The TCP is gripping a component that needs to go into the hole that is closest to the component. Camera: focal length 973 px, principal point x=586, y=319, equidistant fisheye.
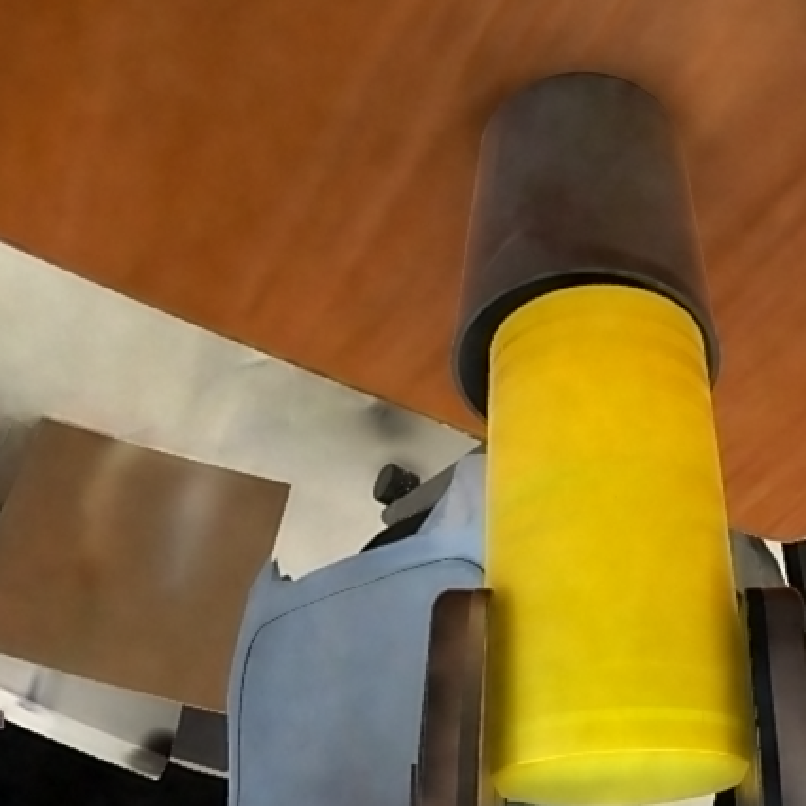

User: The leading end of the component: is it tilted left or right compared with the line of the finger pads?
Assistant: Left
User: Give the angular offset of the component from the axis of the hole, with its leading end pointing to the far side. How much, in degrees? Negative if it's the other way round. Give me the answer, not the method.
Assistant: -8
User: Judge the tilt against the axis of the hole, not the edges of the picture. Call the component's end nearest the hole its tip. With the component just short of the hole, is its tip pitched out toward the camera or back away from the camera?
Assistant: Out toward the camera
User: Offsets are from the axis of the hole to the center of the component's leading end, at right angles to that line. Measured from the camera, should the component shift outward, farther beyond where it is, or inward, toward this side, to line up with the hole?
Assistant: Outward
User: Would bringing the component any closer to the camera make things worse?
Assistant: Yes
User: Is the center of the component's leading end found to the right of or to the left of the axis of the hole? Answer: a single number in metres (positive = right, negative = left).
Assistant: 0.0017
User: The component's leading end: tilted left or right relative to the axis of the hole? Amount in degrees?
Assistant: Left, 1°
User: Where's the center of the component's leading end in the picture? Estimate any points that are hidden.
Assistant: x=596, y=353
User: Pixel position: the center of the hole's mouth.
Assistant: x=585, y=370
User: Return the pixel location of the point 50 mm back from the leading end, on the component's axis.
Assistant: x=615, y=705
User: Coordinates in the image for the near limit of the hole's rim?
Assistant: x=582, y=272
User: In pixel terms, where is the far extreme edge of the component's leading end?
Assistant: x=597, y=413
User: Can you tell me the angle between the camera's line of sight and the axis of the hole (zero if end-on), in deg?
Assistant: 46°
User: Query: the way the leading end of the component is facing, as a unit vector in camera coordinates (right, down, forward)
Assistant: [-0.04, -0.77, 0.63]
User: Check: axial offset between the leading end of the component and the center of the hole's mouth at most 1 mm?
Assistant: No
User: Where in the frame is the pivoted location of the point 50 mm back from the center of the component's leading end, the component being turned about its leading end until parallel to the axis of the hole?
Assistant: x=607, y=684
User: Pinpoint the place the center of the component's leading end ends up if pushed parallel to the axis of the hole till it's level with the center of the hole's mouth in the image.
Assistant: x=594, y=286
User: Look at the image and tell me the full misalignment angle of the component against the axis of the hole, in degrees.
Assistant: 8°
